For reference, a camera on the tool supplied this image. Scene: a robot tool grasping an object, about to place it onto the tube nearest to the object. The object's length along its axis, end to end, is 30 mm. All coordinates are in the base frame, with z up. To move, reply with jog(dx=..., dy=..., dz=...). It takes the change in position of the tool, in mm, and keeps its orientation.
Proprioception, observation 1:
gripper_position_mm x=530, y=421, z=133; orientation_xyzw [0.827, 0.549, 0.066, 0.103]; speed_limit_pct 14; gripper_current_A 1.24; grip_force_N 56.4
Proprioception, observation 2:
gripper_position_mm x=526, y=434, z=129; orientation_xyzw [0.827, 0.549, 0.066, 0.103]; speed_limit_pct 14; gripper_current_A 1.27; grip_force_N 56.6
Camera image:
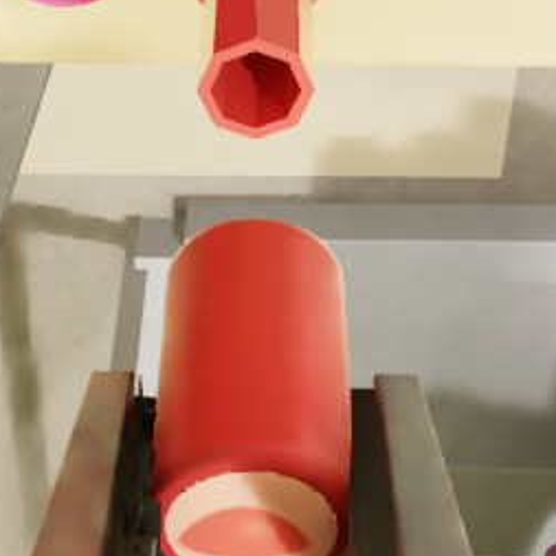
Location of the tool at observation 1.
x=530, y=421, z=133
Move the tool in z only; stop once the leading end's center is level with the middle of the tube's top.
jog(dx=0, dy=0, dz=-29)
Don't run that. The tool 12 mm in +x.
jog(dx=12, dy=0, dz=0)
